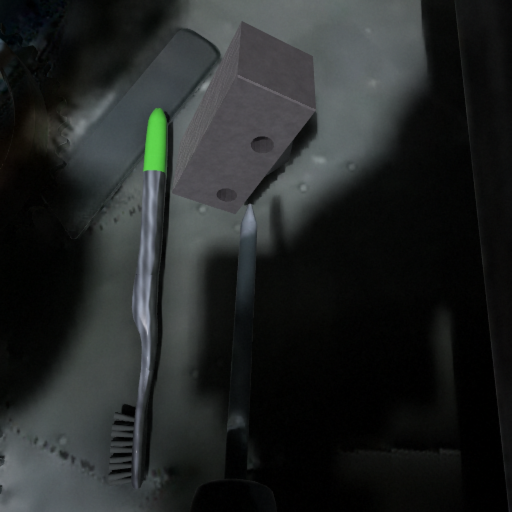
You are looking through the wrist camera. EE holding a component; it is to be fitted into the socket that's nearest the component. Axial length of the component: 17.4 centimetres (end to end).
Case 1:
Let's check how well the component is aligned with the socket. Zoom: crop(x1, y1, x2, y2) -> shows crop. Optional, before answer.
crop(170, 90, 370, 290)
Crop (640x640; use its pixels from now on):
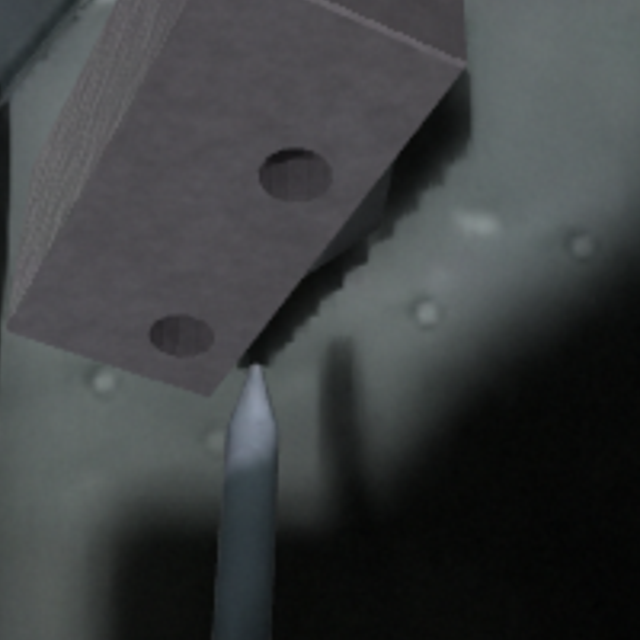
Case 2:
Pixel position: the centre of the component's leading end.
(256, 367)
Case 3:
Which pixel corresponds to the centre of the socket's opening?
(295, 176)
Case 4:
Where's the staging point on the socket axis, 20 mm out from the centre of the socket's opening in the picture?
(291, 317)
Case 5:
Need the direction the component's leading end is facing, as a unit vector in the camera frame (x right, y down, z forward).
[0.03, -0.84, 0.55]
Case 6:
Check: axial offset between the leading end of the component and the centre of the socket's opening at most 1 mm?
no
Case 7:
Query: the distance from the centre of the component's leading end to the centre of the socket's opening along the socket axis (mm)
27
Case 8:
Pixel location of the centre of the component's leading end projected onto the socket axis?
(289, 373)
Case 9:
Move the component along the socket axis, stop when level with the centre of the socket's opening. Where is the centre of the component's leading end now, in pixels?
(265, 170)
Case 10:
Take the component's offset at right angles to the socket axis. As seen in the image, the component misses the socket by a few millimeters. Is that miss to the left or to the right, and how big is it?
To the left, 3 mm
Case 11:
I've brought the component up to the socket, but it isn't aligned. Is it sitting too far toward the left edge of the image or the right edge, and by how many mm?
The left edge, 3 mm
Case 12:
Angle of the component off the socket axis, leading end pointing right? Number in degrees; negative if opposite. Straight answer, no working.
0.0
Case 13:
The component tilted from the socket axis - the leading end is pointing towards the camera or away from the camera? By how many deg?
0.0°
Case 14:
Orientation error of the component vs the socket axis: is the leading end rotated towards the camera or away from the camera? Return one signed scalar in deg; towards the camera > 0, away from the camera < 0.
0.0
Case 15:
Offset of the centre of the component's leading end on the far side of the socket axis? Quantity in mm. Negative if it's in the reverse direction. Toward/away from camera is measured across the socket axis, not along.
-1
